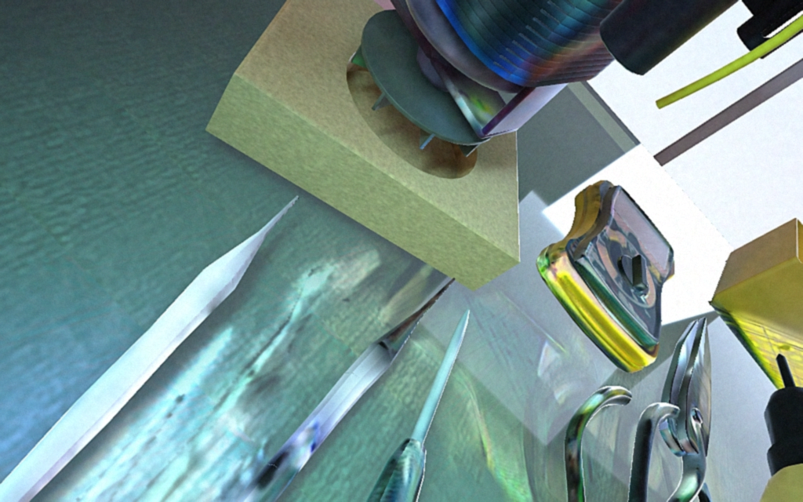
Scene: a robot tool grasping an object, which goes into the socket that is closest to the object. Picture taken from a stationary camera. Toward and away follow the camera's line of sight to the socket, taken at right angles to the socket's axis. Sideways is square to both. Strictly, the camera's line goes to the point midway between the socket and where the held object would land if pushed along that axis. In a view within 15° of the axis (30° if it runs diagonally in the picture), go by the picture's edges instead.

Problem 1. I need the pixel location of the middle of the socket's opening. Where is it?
(416, 111)

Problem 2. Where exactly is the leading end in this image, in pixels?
(424, 90)

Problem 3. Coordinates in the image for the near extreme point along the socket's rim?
(386, 145)

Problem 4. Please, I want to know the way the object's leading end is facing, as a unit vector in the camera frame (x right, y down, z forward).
[-0.51, 0.44, 0.74]

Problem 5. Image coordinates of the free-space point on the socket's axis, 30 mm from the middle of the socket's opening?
(465, 57)

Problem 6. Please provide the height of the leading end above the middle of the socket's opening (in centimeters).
0.65 cm

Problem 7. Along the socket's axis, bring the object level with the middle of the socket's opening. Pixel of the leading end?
(414, 101)

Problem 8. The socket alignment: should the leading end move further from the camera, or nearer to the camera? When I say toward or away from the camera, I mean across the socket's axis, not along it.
nearer

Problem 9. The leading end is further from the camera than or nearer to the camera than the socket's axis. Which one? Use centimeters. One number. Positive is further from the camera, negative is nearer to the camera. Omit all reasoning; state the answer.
0.46

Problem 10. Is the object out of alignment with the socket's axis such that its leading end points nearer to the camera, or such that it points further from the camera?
further

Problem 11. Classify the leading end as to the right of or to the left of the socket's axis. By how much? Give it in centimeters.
left, 0.33 cm

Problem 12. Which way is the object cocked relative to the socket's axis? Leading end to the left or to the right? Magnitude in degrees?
right, 3°

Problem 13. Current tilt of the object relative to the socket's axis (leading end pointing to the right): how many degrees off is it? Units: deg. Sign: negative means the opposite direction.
3

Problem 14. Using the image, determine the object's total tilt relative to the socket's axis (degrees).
7°
